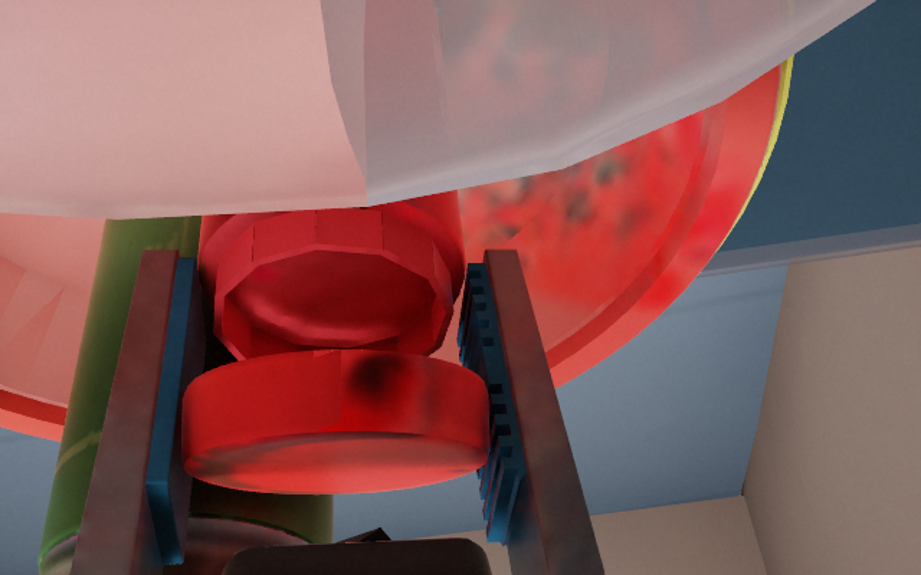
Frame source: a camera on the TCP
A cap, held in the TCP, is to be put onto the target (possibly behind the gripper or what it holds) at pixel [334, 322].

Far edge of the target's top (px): [334, 387]
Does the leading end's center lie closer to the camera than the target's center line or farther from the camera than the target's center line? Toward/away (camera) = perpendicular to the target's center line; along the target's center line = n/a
Closer
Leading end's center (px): [338, 393]
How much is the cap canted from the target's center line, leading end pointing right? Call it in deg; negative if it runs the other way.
-0.1
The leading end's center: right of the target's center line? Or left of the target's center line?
Right
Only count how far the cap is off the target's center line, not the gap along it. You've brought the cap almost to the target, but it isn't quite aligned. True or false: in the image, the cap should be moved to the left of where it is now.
True
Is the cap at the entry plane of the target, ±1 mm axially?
No
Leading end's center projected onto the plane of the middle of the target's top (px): [338, 309]
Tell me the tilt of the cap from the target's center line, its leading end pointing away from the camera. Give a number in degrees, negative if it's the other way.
-16.5
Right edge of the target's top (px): [452, 321]
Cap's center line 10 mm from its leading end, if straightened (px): [338, 449]
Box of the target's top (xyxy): [213, 244, 451, 386]
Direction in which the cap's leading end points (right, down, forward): [-0.05, -0.93, 0.37]
